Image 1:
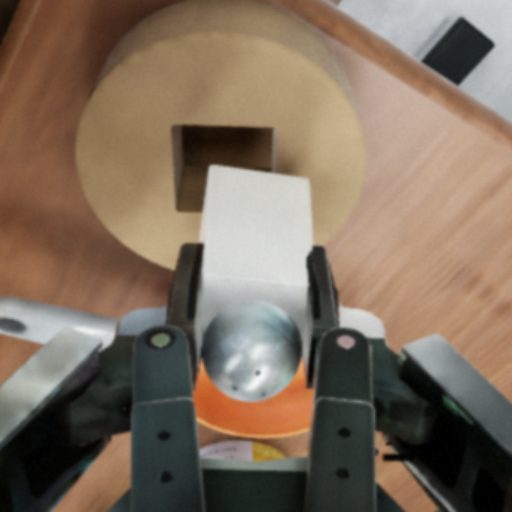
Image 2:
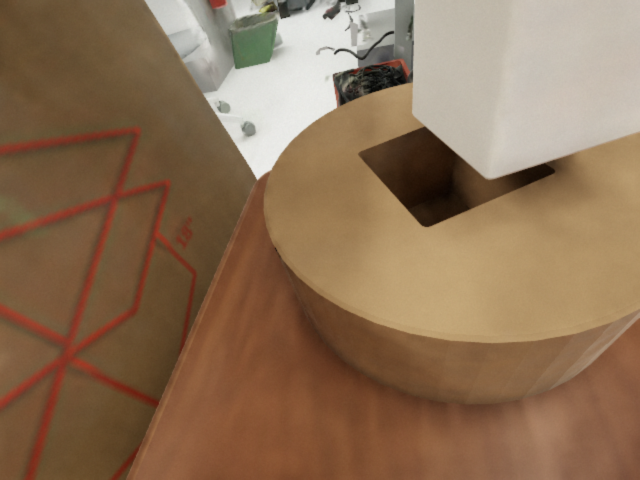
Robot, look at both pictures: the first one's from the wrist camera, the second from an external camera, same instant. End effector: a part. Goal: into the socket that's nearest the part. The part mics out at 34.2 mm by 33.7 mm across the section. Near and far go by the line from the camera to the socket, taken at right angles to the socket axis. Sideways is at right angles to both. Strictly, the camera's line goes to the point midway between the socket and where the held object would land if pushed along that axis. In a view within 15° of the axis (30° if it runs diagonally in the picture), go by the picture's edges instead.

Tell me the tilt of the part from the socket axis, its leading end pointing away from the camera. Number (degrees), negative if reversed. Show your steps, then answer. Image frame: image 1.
If it were straight, the part would be seen about 36° from end-on
It's seen about 31° from end-on
Its rear end leans 36 - 31 = 5° closer to the camera, so its leading end points farther from the camera
Answer: +5

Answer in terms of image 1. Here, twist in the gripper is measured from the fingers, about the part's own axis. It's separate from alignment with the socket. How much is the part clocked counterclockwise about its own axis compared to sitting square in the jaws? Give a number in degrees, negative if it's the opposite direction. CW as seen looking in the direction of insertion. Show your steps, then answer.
Across its leading end, its midline runs from (203, 207) to (300, 219)
Square in the fingers, that would run from (203, 212) to (301, 215)
So it's rolled about 7° clockwise
Answer: -7

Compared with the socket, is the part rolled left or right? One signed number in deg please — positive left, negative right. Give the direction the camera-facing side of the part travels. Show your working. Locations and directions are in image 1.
Across its leading end, its midline runs from (203, 207) to (300, 219)
Matched to the socket, that would run from (203, 212) to (301, 214)
So it's rolled about 8° right
Answer: -8

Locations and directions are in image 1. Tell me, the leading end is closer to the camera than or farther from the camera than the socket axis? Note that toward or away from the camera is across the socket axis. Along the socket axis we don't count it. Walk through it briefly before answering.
Image 1: leading end at (252, 213), socket at (225, 171)
Image 2: leading end at (514, 121), socket at (445, 161)
Let g be the gap along the axis, d the offset away from image 1's camera, and s the offset to the right in image 1
s ≈ 9.9 mm
In image 1 it looks 13.9 mm out along the axis: 0.53 g + 0.85 d - 0.03 s = 13.9
In image 2 it looks 8.9 mm out along the axis: 0.81 g - 0.47 d + 0.35 s = 8.9
Solving: g = 12.0 mm, d = 9.2 mm
Answer: farther
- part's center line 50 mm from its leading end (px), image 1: (252, 306)
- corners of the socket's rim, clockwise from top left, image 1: (170, 124), (277, 127), (273, 213), (175, 212)
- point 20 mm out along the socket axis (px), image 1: (223, 204)
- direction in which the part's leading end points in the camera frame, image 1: [-0.09, -0.51, 0.86]
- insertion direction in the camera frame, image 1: [-0.09, -0.57, 0.81]
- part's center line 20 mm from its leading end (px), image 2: (533, 16)
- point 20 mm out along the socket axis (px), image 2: (453, 85)
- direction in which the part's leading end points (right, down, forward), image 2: [0.22, 0.71, 0.67]
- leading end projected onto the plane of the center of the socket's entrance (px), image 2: (502, 165)
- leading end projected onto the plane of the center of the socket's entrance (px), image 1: (252, 194)

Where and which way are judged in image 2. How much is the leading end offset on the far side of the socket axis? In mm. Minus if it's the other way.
-0.2
